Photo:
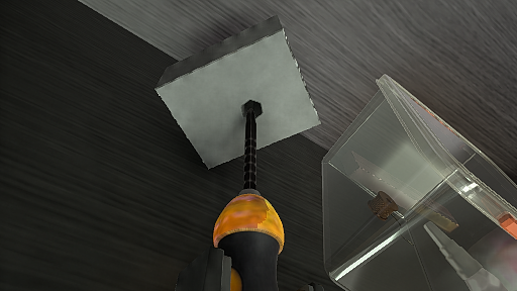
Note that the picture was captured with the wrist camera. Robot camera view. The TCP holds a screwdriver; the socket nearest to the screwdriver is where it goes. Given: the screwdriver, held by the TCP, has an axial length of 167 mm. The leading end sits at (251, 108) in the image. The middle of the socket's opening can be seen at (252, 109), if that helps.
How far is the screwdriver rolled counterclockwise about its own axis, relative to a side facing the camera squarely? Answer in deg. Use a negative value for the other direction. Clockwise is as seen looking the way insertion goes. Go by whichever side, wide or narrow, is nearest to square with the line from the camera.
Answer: 13
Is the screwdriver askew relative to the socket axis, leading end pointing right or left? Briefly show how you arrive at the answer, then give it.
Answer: Leading end at (251, 108)
50 mm back along its center line: (249, 182)
If it were straight, that would be at (252, 162)
The difference has a component of 3.6 px left
At about 2.4 px/mm, that's 3.6 / 2.4 = 1.5 mm
Its back end leans asin(1.5 / 50) = 2° that way, so its leading end points right
=> right
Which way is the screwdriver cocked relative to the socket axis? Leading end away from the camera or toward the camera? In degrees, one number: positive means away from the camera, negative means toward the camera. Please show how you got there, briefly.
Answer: If it were straight, the screwdriver would be seen about 26° from end-on
It's seen about 39° from end-on
Its back end leans 39 - 26 = 13° away from the camera, so its leading end points toward the camera
=> -13
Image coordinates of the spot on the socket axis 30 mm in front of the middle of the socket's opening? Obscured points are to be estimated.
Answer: (252, 138)
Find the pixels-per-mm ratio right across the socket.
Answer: 1.9
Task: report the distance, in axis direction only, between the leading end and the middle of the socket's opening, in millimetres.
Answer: 2.1 mm
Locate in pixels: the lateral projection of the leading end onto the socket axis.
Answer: (252, 111)
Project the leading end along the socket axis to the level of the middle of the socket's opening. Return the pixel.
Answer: (251, 107)
